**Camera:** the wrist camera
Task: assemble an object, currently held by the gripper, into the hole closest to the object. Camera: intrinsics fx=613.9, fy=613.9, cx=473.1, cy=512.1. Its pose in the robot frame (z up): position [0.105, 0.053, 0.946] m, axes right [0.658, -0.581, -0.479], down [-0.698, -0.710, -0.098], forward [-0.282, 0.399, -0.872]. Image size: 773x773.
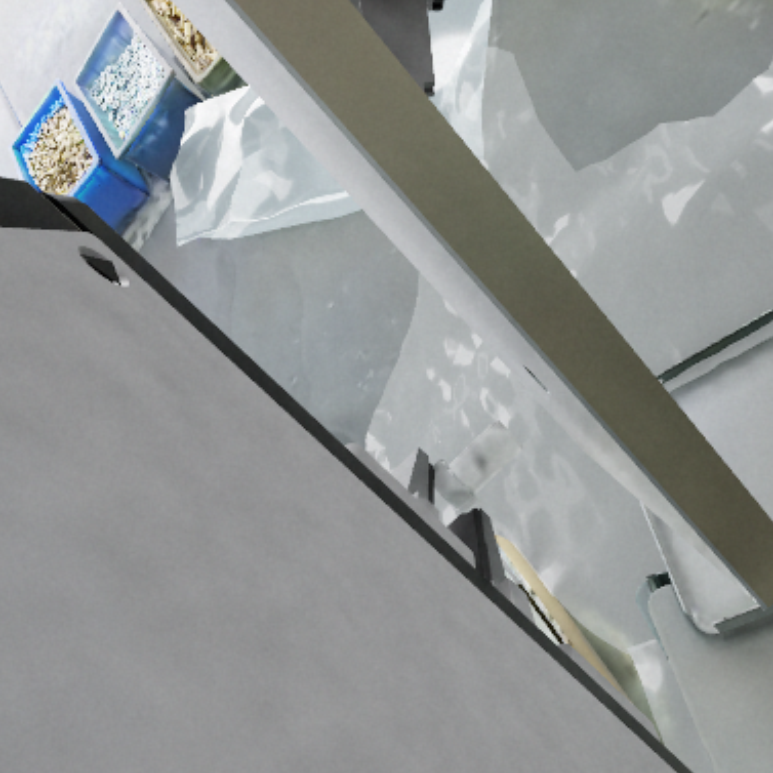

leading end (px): (511, 432)
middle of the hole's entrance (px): (537, 380)
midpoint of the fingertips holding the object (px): (438, 499)
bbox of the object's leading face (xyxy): [497, 418, 524, 447]
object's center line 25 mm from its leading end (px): (445, 495)
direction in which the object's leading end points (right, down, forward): [0.72, -0.68, -0.12]
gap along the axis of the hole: 15.0 mm
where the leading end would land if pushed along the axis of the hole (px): (551, 394)
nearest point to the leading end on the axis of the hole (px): (497, 418)

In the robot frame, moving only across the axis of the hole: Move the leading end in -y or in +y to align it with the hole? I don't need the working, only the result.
+y

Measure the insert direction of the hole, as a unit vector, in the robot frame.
[0.99, 0.00, -0.14]

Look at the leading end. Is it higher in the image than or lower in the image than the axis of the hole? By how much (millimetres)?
lower, 5.3 mm

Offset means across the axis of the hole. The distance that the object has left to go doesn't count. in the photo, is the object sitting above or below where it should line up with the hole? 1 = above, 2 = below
2

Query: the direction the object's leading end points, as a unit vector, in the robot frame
[0.98, 0.01, -0.18]
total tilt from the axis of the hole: 2°
